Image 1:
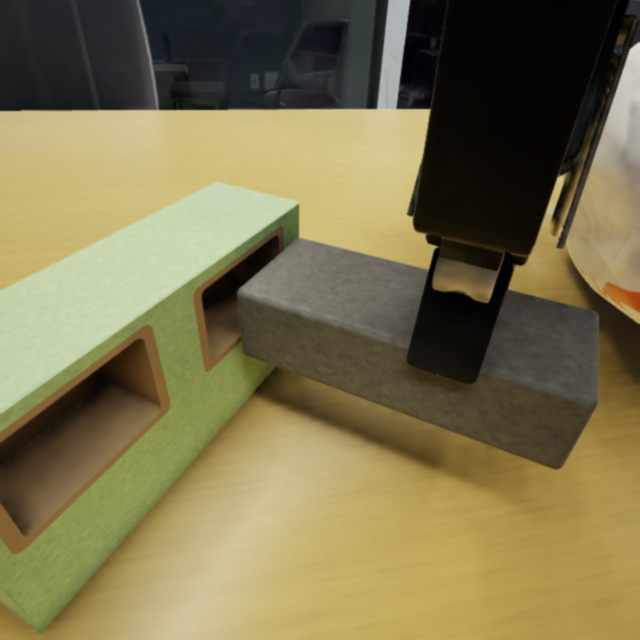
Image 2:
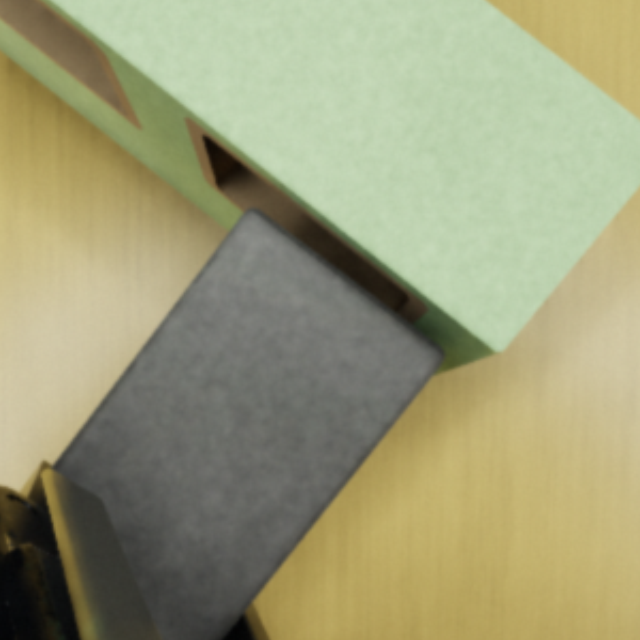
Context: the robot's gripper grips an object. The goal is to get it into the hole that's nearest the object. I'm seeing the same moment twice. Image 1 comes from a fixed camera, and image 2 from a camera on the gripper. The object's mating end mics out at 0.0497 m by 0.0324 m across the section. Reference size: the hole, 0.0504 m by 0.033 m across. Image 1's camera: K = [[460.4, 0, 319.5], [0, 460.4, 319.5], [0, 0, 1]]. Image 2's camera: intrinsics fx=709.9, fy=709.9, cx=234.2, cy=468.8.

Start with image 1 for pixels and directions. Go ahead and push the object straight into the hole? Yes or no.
No. Shift the object 0.004 m down in the image and 0.014 m closer to the camera. Then slide it straight in.

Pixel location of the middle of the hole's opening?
(246, 295)

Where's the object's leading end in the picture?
(270, 292)

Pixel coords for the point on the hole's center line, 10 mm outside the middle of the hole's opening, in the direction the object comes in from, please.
(267, 302)

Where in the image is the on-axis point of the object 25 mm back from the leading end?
(323, 309)

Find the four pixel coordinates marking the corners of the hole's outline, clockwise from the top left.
(200, 291), (278, 233), (280, 298), (211, 364)

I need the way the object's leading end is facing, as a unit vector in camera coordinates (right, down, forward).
[-0.90, -0.28, 0.34]

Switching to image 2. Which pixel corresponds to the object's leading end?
(344, 291)

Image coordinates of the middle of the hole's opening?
(303, 237)

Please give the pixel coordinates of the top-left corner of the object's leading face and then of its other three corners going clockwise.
(251, 199), (452, 352), (420, 367), (257, 242)

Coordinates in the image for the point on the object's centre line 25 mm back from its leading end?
(273, 383)

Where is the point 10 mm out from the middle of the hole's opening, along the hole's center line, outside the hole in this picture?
(273, 275)

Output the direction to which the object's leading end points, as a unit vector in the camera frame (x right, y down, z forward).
[0.61, -0.79, -0.08]

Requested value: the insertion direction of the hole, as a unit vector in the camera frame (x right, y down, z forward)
[0.62, -0.78, -0.09]

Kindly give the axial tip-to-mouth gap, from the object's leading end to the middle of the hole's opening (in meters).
0.002

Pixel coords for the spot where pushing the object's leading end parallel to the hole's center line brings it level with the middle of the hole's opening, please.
(351, 282)

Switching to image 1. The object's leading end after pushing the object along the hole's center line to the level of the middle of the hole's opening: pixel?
(265, 291)

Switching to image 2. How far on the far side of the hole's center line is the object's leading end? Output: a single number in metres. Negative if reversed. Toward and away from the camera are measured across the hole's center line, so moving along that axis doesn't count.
+0.004

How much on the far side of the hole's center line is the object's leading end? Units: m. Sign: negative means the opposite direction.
+0.004

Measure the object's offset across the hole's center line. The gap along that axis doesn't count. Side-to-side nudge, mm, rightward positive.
-14 mm

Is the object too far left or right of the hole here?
right
